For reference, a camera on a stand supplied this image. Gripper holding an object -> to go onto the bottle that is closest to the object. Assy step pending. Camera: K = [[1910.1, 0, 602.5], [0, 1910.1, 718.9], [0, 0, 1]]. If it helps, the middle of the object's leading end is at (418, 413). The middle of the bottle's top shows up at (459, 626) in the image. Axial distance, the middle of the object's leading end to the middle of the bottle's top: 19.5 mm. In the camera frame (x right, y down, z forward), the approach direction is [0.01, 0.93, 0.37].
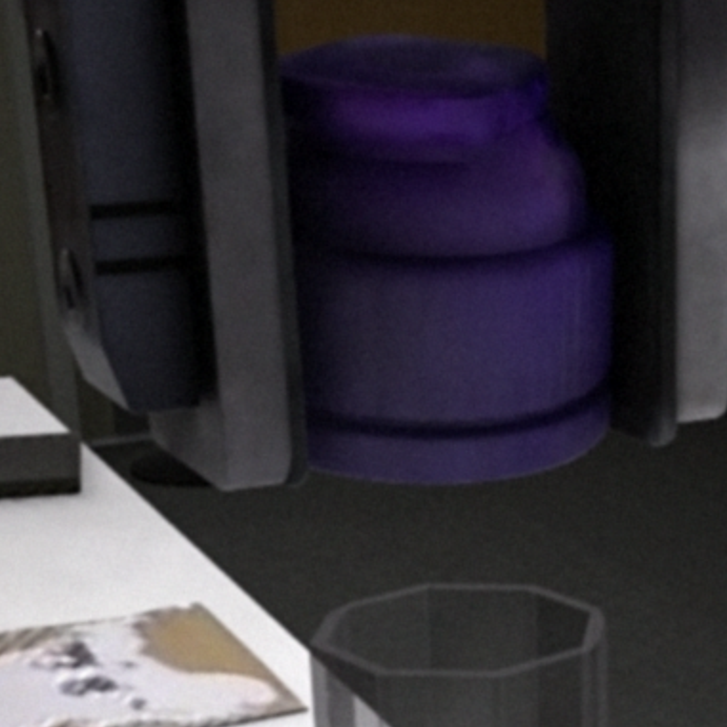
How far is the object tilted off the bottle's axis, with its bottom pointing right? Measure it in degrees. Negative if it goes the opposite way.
-3
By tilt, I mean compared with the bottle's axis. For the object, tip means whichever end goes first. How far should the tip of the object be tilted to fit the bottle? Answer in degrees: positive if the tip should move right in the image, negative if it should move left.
+3°
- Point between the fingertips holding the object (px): (440, 440)
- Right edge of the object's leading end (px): (611, 416)
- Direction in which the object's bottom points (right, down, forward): [-0.05, 0.87, 0.49]
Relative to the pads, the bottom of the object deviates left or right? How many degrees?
0 degrees
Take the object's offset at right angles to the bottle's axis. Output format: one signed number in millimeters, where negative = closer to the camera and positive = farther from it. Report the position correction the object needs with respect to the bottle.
1
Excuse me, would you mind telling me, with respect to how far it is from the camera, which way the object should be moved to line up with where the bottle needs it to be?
Farther from the camera
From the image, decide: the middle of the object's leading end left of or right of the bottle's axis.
Left
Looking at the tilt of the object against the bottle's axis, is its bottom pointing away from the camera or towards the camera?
Away
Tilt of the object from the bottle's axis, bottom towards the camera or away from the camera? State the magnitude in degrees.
Away, 8 degrees
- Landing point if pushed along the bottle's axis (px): (428, 632)
